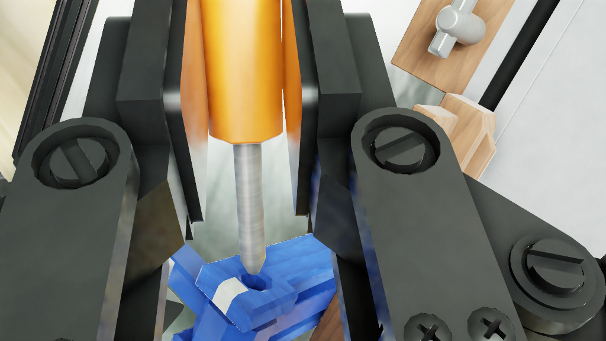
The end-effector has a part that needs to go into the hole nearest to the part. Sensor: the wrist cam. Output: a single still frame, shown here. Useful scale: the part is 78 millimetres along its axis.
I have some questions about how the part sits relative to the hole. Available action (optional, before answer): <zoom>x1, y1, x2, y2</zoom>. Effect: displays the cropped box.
<zoom>190, 131, 400, 341</zoom>
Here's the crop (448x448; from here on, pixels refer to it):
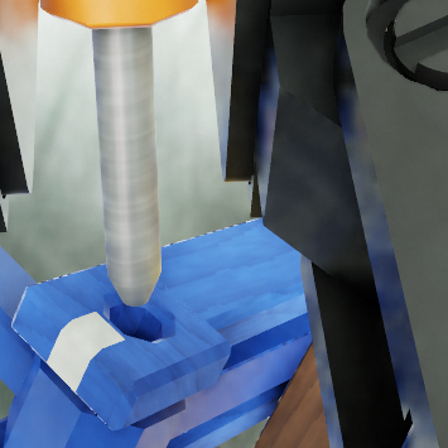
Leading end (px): [135, 300]
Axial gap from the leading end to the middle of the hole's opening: 3.6 mm
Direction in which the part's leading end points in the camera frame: [0.00, 0.91, 0.42]
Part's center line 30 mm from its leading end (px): [123, 53]
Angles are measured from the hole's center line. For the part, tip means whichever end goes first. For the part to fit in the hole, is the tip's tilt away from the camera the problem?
Yes
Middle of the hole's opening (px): [139, 315]
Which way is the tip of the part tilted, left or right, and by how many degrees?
Right, 23 degrees
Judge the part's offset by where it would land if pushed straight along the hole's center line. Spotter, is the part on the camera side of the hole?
Yes
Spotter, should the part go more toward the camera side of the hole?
No
